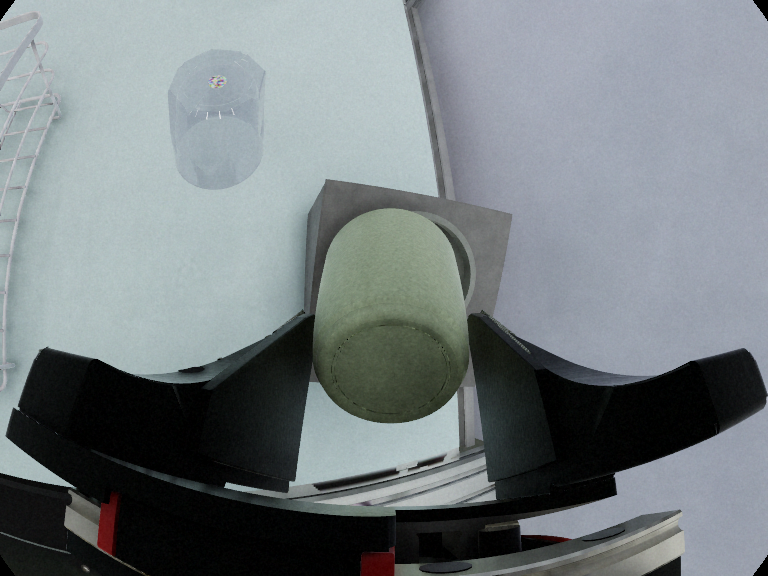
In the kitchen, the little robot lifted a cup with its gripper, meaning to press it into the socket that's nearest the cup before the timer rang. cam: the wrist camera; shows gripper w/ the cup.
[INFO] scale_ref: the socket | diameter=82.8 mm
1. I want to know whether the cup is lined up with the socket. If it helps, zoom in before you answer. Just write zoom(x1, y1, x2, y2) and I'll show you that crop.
zoom(270, 100, 630, 460)
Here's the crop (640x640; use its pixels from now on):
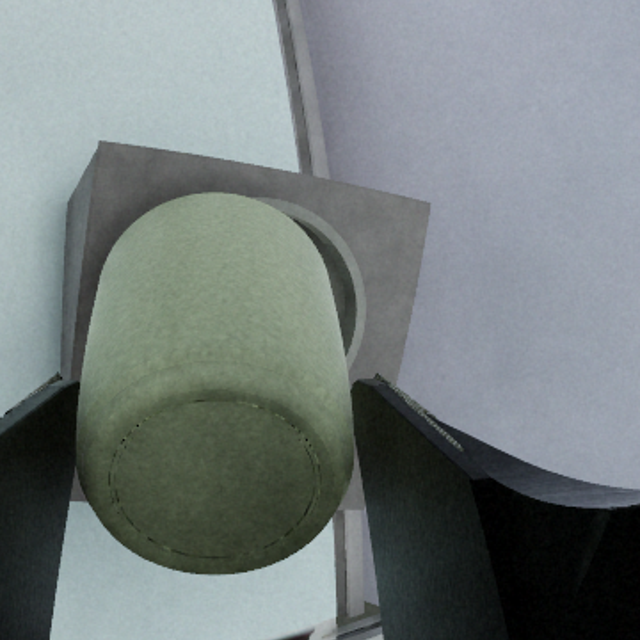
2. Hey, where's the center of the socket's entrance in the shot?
(257, 319)
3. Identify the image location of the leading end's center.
(214, 309)
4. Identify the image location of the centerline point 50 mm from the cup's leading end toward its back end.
(214, 379)
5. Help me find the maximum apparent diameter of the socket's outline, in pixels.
217 px
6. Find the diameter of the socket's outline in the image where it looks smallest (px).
204 px
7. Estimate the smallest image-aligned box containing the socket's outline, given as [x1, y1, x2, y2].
[147, 209, 356, 422]
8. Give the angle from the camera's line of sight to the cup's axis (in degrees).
22°
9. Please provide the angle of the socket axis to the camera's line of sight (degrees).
20°
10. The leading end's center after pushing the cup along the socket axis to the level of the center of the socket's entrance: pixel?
(207, 303)
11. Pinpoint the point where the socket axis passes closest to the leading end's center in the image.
(266, 326)
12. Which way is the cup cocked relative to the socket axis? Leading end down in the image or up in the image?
up
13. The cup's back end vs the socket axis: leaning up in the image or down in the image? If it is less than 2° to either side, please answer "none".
down
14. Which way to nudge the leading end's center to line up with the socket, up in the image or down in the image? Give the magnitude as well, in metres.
down, 0.007 m
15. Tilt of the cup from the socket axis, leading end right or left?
right
